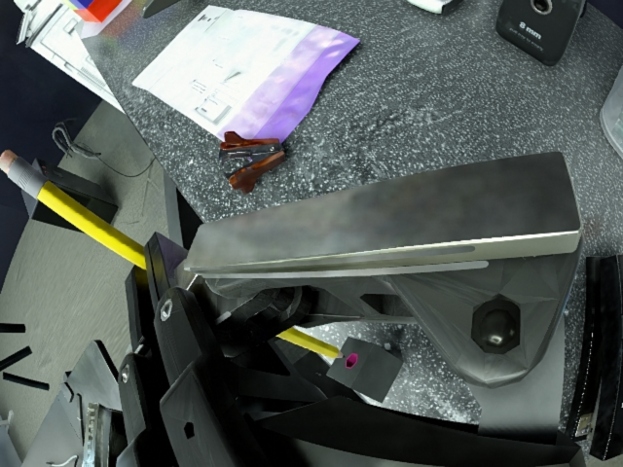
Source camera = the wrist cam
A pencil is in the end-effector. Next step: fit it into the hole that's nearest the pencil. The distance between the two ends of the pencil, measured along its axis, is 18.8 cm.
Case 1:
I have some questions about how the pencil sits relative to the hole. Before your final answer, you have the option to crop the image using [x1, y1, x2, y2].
[280, 280, 380, 380]
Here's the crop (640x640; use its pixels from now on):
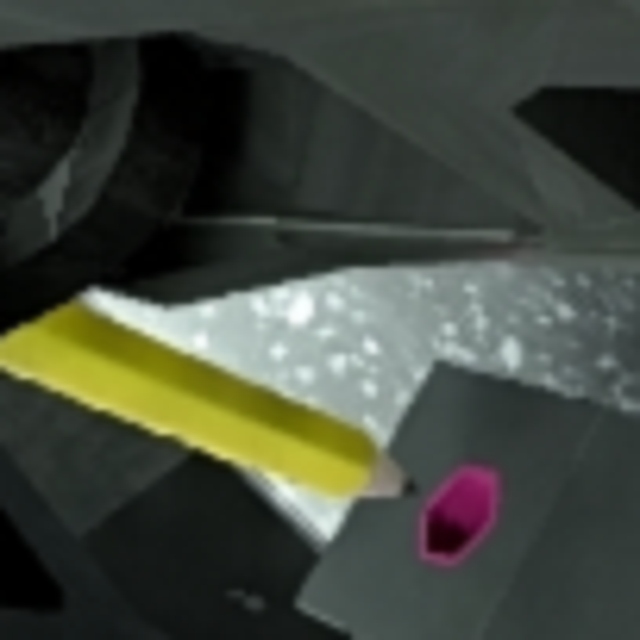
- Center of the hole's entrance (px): (458, 514)
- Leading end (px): (416, 491)
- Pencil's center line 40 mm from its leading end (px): (141, 379)
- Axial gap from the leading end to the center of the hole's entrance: 5.3 mm
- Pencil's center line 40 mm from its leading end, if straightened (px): (78, 284)
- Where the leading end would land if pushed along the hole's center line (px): (456, 514)
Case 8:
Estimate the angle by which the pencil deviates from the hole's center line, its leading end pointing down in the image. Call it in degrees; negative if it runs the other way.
-5
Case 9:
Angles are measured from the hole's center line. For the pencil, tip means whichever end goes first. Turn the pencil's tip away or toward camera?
toward
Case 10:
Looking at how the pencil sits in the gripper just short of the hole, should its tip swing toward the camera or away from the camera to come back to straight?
Its tip should swing 22° toward the camera.
